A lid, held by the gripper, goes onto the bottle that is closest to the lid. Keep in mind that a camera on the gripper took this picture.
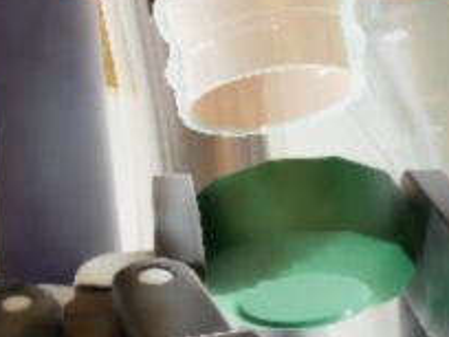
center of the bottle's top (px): [270, 104]
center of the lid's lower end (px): [290, 216]
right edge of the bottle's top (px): [366, 87]
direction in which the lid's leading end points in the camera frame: [-0.02, -0.87, 0.49]
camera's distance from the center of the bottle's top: 17.1 cm
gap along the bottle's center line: 21 mm
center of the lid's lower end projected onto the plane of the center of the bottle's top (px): [273, 109]
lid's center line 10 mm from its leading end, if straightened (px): [298, 269]
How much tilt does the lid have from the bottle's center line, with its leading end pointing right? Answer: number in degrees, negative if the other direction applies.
1
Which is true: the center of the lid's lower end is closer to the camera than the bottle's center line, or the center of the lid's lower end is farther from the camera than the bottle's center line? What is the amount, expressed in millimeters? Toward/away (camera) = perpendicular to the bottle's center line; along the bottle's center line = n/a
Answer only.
3 mm farther
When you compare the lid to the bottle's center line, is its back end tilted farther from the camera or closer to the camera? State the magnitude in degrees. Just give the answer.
16° closer
